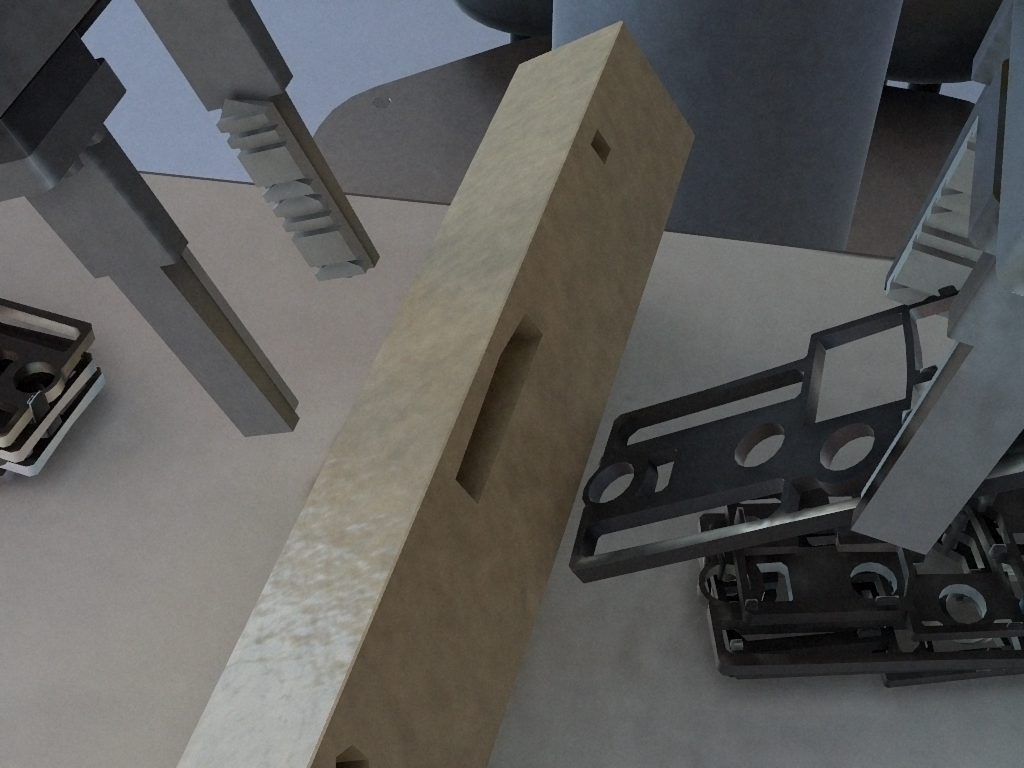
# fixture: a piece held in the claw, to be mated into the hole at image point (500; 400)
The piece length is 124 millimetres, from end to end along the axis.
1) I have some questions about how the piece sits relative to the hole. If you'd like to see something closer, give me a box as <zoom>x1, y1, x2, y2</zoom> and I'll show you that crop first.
<zoom>414, 158, 1024, 768</zoom>
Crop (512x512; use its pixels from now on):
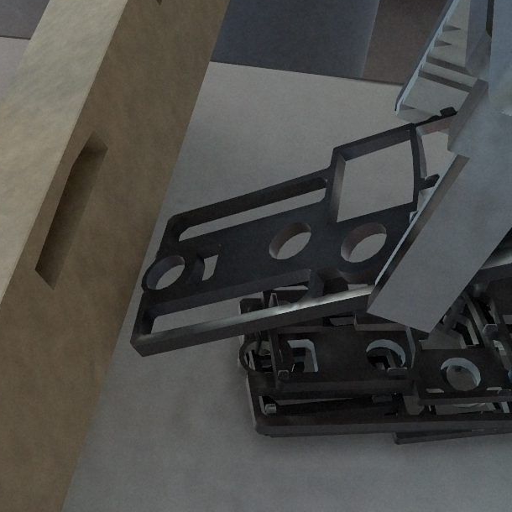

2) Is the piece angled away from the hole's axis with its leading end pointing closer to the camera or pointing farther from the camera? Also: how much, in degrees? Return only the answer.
0°

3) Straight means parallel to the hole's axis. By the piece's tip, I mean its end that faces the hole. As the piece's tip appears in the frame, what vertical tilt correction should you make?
Tip tilted up

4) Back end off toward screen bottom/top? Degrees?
Toward screen top, 2°

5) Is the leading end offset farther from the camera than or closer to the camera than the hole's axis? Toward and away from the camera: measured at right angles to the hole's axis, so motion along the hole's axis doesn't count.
Farther

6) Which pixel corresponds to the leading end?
[145, 285]

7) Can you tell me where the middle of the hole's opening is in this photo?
[72, 203]

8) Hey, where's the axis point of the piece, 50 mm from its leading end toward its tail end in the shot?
[350, 232]

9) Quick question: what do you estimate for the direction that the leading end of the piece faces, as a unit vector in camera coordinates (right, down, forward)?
[-0.78, 0.26, 0.57]

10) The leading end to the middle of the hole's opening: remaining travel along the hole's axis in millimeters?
2.6 mm

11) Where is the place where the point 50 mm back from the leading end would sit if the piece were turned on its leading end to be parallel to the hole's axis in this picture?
[353, 242]

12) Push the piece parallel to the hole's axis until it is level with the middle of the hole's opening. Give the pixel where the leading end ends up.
[136, 287]

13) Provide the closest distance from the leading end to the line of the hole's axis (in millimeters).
26.6 mm
